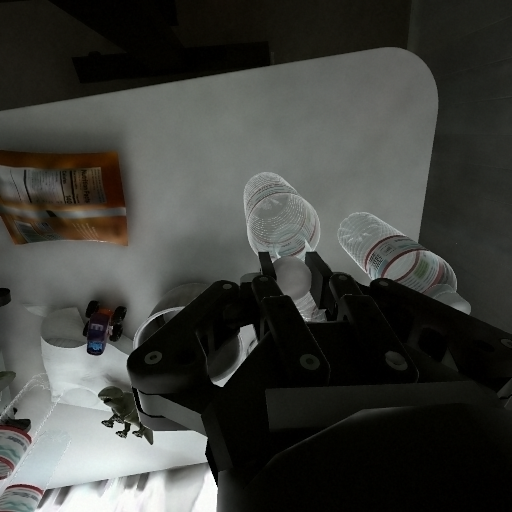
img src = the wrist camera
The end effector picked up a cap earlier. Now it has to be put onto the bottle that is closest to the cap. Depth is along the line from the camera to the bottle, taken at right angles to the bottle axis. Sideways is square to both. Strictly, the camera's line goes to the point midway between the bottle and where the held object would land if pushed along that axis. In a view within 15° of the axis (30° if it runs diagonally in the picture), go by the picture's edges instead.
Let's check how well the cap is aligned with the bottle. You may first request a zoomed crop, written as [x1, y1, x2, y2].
[220, 190, 340, 310]
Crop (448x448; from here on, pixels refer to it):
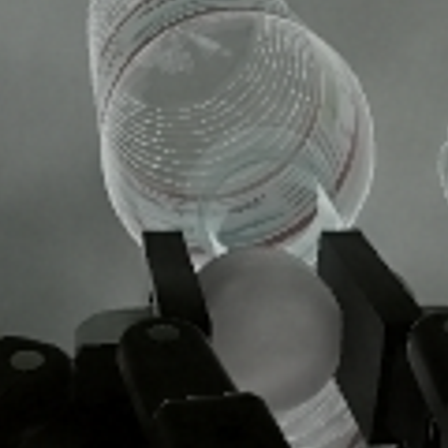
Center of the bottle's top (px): [267, 218]
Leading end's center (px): [253, 321]
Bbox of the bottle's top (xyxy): [198, 151, 337, 280]
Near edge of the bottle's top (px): [242, 156]
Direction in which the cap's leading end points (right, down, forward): [-0.07, -0.24, 0.97]
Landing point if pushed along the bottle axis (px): [229, 255]
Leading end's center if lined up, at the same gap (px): [297, 280]

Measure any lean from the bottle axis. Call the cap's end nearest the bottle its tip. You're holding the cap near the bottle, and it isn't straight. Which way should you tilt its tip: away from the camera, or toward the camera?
toward

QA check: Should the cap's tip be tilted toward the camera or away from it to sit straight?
The tip should be tilted 11° toward the camera.

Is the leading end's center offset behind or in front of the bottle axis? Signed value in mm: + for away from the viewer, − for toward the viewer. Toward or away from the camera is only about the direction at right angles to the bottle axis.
4

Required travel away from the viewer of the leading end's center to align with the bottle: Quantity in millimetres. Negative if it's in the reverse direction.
-4

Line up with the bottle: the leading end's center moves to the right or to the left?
Right

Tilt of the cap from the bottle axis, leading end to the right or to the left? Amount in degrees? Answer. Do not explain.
5 degrees left

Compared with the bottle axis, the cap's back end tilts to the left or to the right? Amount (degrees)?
5 degrees right
